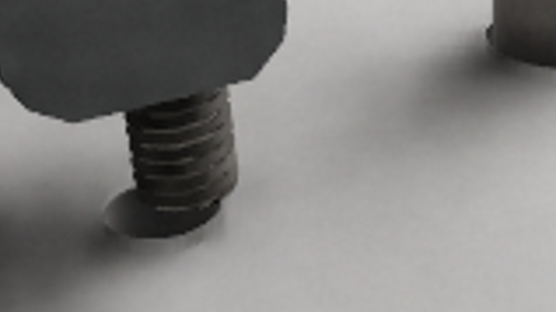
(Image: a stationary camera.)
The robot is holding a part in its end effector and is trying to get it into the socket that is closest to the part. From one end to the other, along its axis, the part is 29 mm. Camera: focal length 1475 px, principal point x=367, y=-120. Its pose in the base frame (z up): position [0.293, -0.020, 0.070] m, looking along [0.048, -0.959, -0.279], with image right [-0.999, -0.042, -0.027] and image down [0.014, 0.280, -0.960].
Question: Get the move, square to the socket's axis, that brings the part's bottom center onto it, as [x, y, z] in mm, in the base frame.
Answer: [2.2, -0.3, 0.0]
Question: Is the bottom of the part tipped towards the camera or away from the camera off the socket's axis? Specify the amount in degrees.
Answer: Away, 1.3°
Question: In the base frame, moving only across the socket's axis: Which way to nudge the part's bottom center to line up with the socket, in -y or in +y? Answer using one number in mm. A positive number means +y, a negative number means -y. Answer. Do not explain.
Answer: 0
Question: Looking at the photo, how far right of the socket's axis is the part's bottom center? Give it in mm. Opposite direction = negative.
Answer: +2
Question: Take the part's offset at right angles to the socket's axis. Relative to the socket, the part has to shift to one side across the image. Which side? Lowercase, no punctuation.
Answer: left
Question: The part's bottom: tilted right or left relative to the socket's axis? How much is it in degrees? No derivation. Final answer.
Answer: Right, 3.4°
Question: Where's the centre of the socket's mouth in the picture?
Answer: x=161, y=207
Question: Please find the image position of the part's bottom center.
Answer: x=188, y=187
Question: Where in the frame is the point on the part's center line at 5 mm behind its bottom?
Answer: x=180, y=129
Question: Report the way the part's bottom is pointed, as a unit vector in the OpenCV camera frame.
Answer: [0.08, 0.95, 0.31]
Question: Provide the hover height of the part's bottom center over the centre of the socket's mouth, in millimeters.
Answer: 2 mm
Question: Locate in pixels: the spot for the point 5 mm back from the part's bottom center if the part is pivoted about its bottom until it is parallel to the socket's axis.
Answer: x=184, y=128
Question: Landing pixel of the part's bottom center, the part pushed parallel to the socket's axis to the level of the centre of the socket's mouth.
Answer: x=189, y=209
